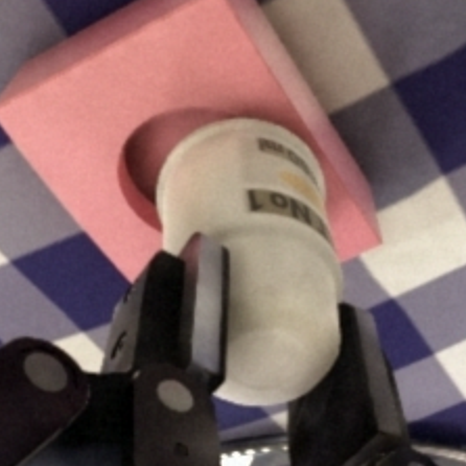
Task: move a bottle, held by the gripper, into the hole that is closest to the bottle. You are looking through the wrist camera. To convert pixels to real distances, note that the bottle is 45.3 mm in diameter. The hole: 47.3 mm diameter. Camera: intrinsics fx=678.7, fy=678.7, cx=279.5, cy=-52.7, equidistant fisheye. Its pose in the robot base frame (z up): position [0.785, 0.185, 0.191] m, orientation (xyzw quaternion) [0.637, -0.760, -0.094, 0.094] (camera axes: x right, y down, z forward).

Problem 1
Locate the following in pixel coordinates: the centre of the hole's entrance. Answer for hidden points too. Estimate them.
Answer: x=200, y=179
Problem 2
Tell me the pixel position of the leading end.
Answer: x=240, y=194
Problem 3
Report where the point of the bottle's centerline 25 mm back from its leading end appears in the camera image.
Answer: x=246, y=239
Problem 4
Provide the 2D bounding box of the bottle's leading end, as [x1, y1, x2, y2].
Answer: [157, 118, 323, 264]
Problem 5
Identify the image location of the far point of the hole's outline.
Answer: x=195, y=242
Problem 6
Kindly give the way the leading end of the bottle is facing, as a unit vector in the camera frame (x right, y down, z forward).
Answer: [-0.11, -0.09, 0.99]
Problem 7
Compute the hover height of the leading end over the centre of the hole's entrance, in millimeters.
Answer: 6.1
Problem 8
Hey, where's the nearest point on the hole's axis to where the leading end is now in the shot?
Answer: x=198, y=192
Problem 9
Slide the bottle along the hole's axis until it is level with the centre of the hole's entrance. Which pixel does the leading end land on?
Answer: x=241, y=182
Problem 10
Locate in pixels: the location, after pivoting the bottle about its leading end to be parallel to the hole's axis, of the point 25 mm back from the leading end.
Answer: x=238, y=254
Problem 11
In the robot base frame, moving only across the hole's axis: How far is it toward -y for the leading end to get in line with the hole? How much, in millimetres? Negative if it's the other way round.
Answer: -11.2
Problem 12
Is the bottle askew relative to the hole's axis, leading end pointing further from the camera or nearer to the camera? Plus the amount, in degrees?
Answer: 11° further
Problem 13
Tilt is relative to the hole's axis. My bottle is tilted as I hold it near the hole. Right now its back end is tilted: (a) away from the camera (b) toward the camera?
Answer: b
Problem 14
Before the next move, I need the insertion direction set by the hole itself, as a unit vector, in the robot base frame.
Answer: [0.00, 0.00, -1.00]
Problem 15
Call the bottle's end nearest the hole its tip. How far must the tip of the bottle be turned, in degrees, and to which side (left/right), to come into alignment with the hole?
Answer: 4 degrees, right
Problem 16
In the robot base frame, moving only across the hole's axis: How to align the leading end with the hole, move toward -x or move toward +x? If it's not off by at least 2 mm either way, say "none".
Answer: +x
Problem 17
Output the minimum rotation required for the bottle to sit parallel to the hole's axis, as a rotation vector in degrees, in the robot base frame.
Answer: [-7, -9, 0]
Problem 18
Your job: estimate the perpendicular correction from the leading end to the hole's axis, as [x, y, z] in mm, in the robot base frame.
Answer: [2.6, 11.2, 0.0]
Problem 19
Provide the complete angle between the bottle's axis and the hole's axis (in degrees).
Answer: 11
